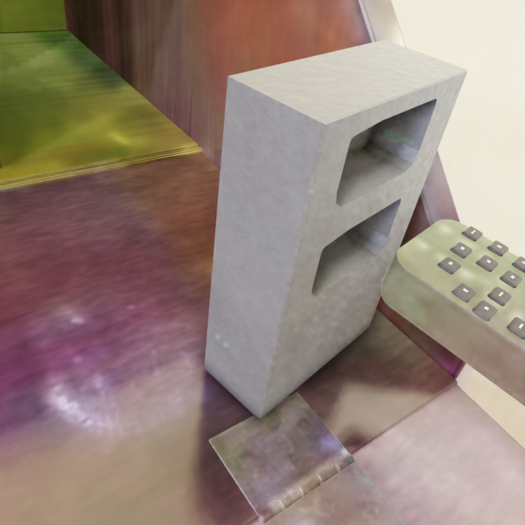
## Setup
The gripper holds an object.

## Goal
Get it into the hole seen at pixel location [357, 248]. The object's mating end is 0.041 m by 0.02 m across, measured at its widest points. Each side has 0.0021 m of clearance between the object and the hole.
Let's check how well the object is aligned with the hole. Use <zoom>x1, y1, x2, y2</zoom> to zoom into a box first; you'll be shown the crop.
<zoom>215, 80, 525, 390</zoom>
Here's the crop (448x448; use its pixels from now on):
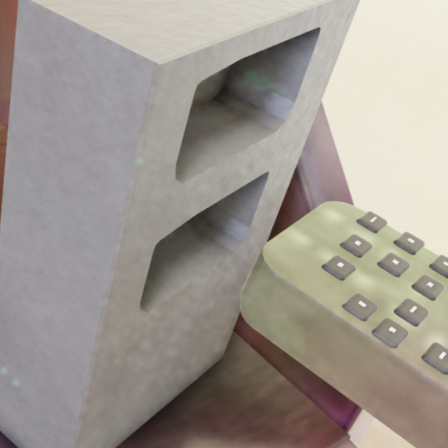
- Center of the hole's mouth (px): (205, 242)
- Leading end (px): (280, 248)
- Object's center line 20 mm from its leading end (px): (354, 296)
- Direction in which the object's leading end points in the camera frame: [-0.70, -0.56, 0.44]
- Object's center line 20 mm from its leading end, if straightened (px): (356, 293)
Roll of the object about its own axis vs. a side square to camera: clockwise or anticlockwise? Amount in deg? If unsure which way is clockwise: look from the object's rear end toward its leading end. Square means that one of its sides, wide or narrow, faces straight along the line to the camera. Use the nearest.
Anticlockwise, 36 degrees
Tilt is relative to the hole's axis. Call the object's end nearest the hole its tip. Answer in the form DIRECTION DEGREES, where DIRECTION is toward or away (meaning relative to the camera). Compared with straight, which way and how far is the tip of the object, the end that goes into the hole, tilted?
toward 2
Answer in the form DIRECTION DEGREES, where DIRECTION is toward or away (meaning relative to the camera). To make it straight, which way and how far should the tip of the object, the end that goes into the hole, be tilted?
away 2
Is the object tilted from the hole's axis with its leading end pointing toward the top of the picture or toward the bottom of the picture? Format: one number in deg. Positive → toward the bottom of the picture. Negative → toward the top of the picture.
-3
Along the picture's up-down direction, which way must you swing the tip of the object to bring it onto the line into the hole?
Downward
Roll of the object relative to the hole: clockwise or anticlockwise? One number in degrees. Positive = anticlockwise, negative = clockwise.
-1
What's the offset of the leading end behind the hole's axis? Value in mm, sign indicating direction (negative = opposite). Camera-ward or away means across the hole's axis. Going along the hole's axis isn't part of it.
12
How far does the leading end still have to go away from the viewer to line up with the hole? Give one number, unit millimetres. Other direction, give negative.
-12
